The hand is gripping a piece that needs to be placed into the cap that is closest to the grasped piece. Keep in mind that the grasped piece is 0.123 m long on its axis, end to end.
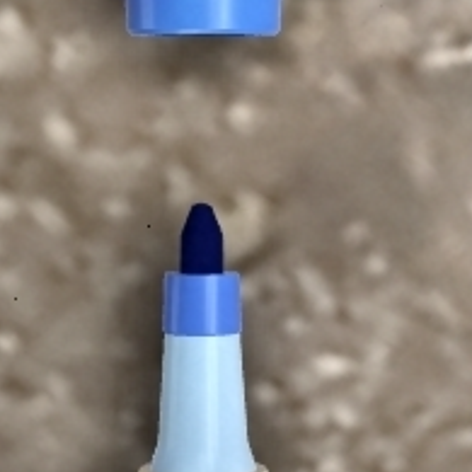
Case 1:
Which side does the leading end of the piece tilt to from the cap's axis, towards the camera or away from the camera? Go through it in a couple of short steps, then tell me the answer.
Leading end at (201, 202)
20 mm back along its center line: (202, 398)
If it were straight, that would be at (203, 395)
The difference has a component of 4.1 px towards the camera
At about 2.26 px/mm, that's 4.1 / 2.26 = 1.8 mm
Its tail end leans asin(1.8 / 20) = 5° that way, so its leading end points away from the camera
So: away
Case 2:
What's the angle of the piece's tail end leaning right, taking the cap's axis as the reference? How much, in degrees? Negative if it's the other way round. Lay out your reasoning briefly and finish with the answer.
Leading end at (201, 202)
20 mm back along its center line: (202, 398)
If it were straight, that would be at (203, 395)
The difference has a component of 0.7 px left
At about 9.7 px/mm, that's 0.7 / 9.7 = 0.1 mm
Its tail end leans asin(0.1 / 20) = 0° that way
So: 0
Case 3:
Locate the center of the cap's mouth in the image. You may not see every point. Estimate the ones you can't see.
(203, 35)
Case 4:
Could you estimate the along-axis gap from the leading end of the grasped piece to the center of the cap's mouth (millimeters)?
16.3 mm
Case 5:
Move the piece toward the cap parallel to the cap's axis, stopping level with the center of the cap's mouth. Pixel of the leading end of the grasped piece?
(199, 35)
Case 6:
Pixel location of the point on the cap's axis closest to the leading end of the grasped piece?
(205, 204)
